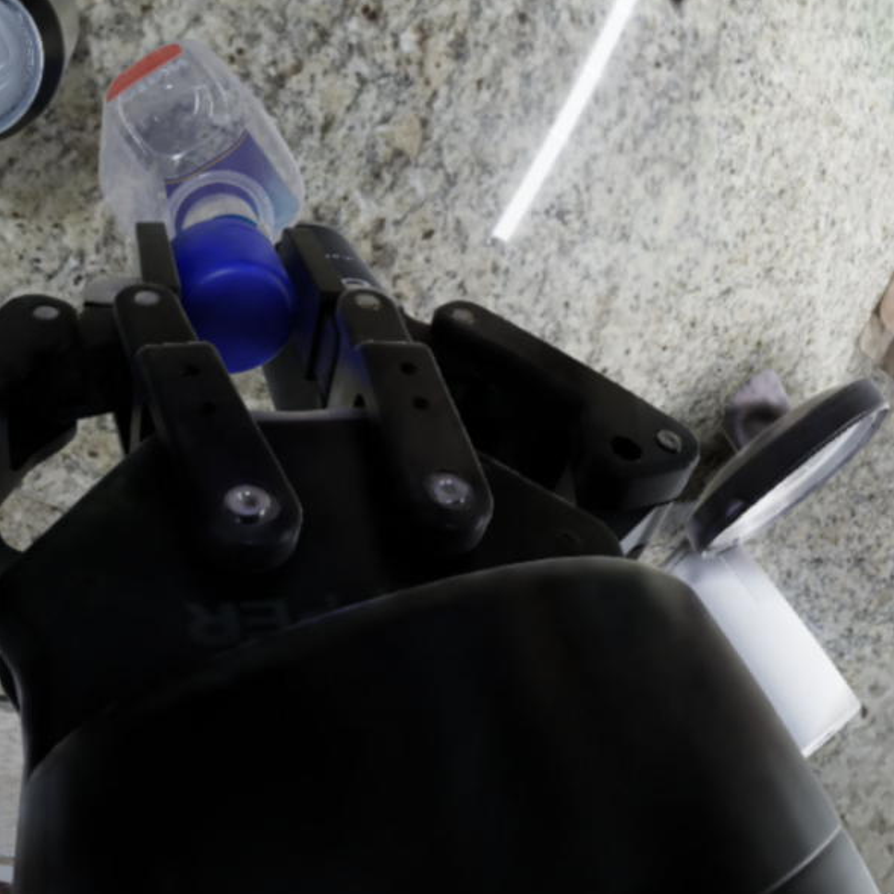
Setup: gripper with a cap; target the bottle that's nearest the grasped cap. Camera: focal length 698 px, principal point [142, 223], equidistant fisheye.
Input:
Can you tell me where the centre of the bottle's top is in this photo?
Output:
[228, 252]
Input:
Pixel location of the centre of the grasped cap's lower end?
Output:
[218, 273]
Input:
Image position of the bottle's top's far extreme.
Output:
[240, 291]
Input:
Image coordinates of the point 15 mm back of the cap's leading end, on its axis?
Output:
[228, 305]
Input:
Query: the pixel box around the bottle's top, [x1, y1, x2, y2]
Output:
[180, 207, 274, 294]
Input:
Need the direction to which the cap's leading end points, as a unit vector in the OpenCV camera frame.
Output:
[-0.06, -0.41, 0.91]
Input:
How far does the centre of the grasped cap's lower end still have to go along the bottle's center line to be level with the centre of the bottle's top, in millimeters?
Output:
13.3 mm
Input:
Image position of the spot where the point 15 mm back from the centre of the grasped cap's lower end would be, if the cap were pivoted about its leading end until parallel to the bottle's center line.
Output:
[226, 303]
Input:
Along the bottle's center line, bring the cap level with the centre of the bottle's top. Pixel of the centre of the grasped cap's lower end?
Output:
[211, 251]
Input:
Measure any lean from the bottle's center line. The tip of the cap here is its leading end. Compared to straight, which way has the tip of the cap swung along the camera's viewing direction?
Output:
Toward the camera
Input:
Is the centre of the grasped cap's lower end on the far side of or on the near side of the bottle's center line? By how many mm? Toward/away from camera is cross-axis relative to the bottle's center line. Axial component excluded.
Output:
1.8 mm to the near side
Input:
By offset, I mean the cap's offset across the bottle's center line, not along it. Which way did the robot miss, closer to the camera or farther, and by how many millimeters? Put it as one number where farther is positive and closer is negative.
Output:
-1.8 mm
